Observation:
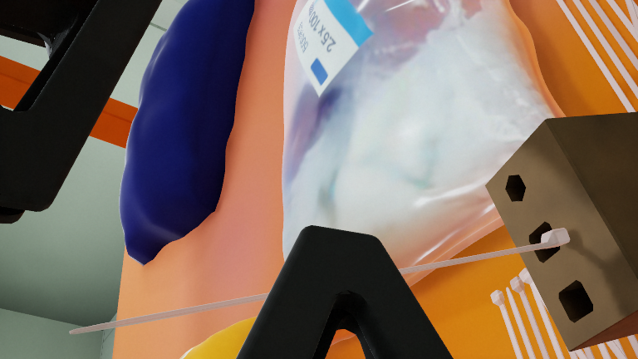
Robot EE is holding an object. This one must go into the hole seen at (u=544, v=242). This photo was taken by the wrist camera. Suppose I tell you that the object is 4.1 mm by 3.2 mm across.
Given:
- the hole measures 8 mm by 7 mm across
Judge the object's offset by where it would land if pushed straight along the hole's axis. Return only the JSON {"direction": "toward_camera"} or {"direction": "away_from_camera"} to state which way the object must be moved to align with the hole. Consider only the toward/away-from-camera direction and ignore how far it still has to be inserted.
{"direction": "away_from_camera"}
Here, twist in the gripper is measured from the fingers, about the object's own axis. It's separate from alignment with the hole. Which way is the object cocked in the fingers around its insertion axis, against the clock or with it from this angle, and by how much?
With the clock, 17°
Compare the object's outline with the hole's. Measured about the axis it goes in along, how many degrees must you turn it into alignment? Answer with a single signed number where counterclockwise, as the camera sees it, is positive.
+13 degrees
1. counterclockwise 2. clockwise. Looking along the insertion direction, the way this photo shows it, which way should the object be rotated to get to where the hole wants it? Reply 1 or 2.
1
